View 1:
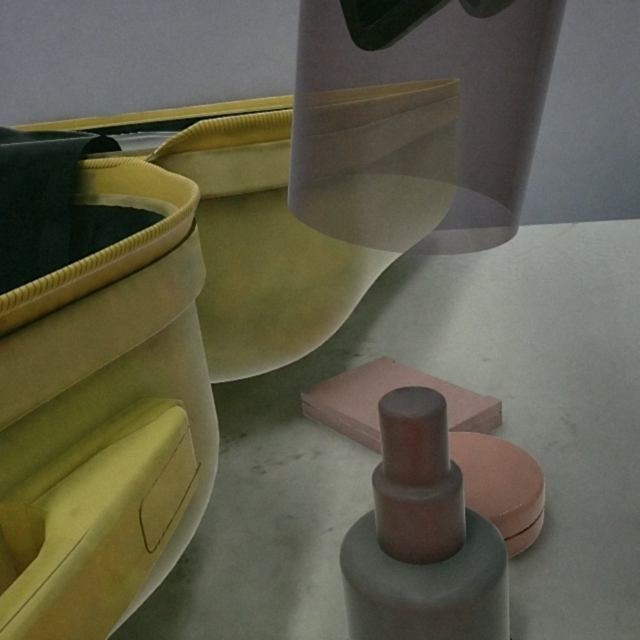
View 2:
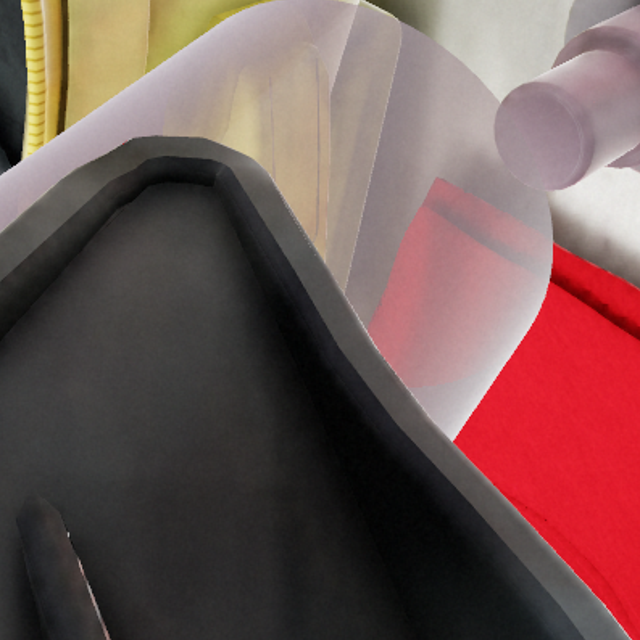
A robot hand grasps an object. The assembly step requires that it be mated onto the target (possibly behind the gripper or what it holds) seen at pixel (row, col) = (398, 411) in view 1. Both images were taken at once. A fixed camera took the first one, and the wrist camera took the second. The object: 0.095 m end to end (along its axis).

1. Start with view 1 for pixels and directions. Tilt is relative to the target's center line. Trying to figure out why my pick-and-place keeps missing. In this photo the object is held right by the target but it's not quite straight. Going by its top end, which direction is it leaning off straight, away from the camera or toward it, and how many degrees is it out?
Toward the camera, 7°
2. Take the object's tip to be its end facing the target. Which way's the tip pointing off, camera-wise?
Away from the camera.
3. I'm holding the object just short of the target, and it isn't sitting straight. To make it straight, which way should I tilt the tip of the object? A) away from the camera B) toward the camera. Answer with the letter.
B
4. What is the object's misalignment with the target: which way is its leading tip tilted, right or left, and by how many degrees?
Left, 11 degrees
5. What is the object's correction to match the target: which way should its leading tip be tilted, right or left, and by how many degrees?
Right, 11 degrees
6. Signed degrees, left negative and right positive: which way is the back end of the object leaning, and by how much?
+11°
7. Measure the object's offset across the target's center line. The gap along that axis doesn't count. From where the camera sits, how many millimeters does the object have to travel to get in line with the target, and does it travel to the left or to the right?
1 mm, to the left
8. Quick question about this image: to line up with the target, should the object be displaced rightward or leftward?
It should be displaced leftward.
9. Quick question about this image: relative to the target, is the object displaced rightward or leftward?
It's displaced rightward.
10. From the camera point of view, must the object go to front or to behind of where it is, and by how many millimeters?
To front, 5 mm
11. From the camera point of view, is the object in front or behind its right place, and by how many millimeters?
Behind, 5 mm
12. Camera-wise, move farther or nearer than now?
Nearer
